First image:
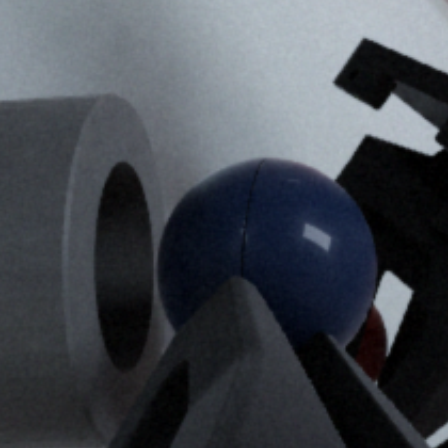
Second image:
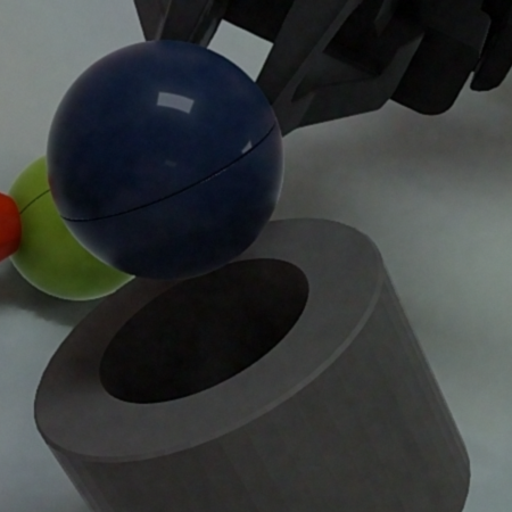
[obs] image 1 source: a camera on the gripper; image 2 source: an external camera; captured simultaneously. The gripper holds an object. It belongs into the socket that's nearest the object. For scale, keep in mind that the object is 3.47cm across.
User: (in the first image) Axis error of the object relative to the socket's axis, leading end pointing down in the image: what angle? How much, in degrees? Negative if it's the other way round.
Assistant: -5

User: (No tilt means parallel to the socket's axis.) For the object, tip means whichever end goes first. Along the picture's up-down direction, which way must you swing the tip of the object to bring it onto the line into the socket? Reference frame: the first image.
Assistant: Downward

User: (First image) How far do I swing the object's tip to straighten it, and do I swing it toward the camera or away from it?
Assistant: 5°, toward the camera

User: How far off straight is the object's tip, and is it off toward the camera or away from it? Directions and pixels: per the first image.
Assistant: 5°, away from the camera

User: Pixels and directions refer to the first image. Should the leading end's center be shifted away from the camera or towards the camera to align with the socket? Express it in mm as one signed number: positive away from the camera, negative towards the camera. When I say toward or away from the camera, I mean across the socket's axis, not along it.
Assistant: 6
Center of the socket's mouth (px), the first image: (127, 264)
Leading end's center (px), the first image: (162, 262)
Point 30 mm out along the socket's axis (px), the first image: (302, 256)
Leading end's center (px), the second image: (212, 263)
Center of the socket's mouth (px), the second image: (202, 327)
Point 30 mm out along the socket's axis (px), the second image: (113, 163)
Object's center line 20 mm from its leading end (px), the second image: (158, 145)
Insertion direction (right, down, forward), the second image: [0.40, 0.76, 0.51]
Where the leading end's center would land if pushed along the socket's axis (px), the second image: (233, 303)
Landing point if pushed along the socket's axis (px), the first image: (116, 264)

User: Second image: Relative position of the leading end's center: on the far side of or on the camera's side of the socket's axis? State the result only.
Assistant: Far side

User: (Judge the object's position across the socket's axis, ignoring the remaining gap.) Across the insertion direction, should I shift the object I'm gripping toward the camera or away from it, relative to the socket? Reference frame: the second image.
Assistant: I should shift it toward the camera.
